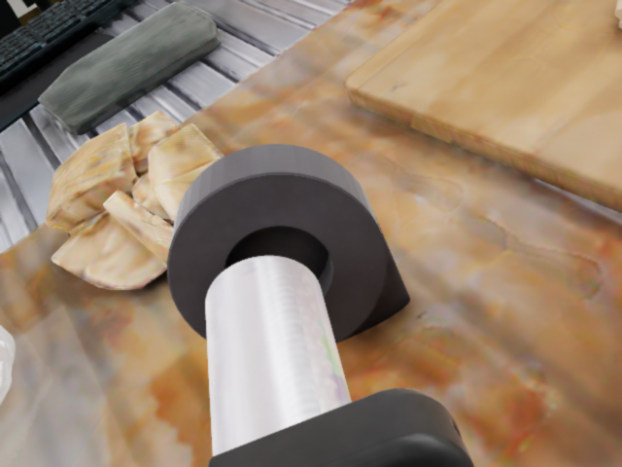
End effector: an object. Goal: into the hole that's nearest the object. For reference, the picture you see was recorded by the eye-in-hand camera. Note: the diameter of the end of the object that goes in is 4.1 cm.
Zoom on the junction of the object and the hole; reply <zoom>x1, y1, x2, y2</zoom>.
<zoom>90, 70, 450, 430</zoom>
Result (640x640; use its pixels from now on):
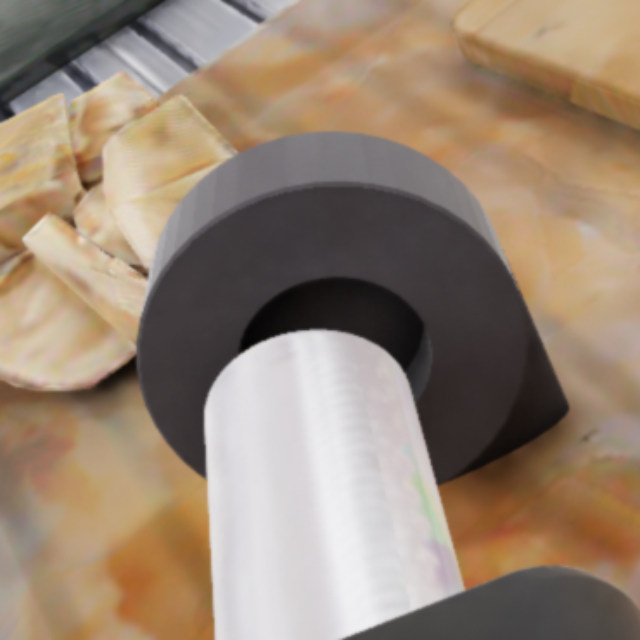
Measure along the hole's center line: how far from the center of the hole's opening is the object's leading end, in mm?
24.5 mm
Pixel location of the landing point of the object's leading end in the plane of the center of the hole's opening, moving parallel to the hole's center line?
(305, 344)
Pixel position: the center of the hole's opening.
(335, 363)
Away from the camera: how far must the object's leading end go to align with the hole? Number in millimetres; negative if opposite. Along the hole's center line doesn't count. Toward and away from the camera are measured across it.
5.3
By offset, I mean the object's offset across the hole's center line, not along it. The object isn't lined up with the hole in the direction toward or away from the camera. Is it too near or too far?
Too near
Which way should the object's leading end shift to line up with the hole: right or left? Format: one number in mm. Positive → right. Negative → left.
6.2
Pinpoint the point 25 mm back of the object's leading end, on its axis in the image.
(323, 500)
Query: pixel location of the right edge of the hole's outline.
(431, 355)
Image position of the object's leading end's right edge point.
(410, 395)
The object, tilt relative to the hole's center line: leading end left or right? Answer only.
left
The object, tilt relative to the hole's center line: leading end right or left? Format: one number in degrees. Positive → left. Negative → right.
4
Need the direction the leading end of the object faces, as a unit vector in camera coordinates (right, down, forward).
[-0.16, -0.59, 0.79]
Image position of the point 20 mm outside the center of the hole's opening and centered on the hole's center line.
(340, 415)
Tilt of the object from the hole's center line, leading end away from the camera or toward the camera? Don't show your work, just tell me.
toward
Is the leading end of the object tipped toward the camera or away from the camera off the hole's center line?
toward
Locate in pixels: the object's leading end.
(308, 408)
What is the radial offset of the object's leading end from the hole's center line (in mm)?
8.2
